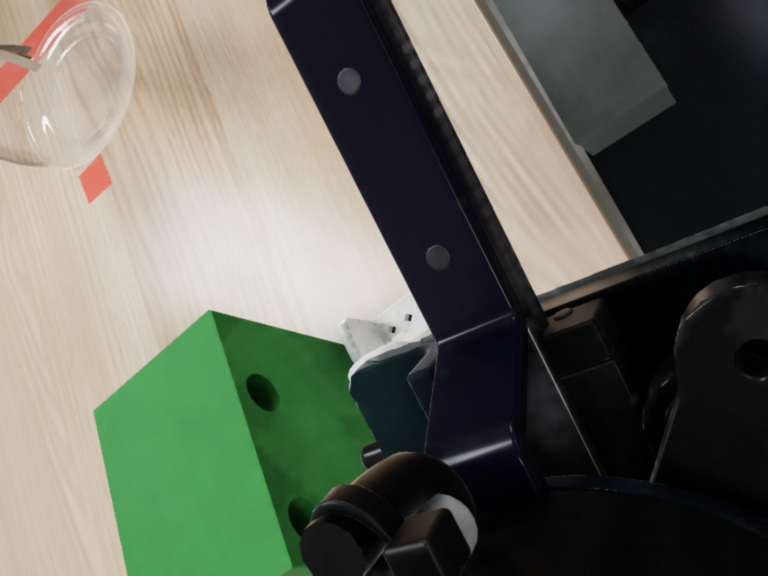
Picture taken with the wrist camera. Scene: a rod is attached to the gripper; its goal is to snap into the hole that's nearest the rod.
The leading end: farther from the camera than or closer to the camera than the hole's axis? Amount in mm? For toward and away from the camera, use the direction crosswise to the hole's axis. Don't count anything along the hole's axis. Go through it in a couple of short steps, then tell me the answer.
Leading end at (364, 459), hole at (306, 519)
Gap along the axis ≈ 27.1 mm
Pushed straight in, it lands at (294, 507)
Its miss has a component of 4.1 px closer to the camera
Scale that way ≈ 2.23 px/mm
Offset = 4.1 / 2.23 = 1.8 mm
Answer: closer, 1.8 mm
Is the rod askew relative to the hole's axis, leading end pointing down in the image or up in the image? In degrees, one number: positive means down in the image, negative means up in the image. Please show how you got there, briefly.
Leading end at (364, 459)
10 mm back along its center line: (396, 449)
If it were straight, that would be at (392, 440)
The difference has a component of 9.0 px down in the image
At about 3.95 px/mm, that's 9.0 / 3.95 = 2.3 mm
Its tail end leans asin(2.3 / 10) = 13° that way, so its leading end points up in the image
Answer: -13
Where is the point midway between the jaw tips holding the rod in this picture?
(695, 344)
